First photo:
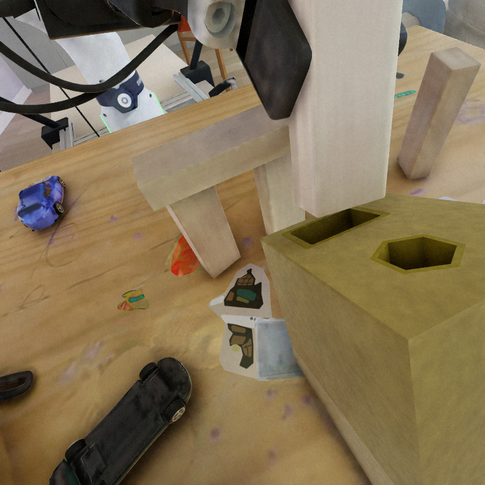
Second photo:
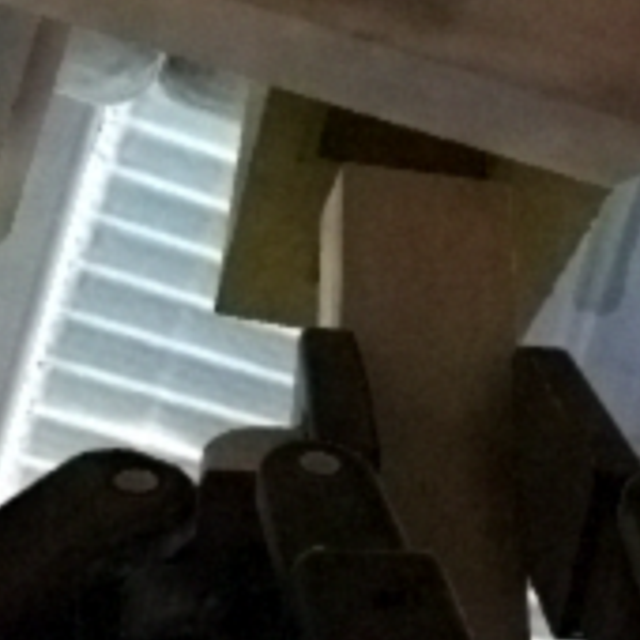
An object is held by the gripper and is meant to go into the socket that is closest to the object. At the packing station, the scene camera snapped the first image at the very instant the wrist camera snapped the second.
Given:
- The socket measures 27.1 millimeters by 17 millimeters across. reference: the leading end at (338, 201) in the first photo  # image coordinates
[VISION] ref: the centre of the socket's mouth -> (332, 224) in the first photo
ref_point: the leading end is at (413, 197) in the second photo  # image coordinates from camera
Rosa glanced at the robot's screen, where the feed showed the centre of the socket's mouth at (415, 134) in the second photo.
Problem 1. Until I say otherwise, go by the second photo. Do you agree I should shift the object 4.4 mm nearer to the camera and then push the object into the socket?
Not yet. Tilt the object's back end 2° to the left and 11° nearer to the camera, pivoting on its leading end. Then make that move, and slide it straight in.
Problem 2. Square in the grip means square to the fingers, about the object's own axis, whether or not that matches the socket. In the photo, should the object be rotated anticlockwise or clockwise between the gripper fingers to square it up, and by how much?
It should be rotated 5° anticlockwise between the fingers.
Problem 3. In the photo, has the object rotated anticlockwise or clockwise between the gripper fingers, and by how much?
It has rotated 5° clockwise between the fingers.
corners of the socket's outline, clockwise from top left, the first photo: (288, 232), (348, 208), (381, 215), (311, 244)
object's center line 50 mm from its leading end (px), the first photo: (339, 8)
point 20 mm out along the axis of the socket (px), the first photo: (321, 169)
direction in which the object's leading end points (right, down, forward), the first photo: [0.17, 0.86, 0.48]
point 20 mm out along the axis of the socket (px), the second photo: (411, 234)
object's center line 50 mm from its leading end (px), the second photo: (415, 519)
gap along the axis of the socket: 8.8 mm
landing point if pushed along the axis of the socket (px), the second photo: (415, 155)
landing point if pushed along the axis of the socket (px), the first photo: (342, 225)
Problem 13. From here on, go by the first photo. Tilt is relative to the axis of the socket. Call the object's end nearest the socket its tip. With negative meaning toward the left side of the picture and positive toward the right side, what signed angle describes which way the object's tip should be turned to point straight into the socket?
+9°
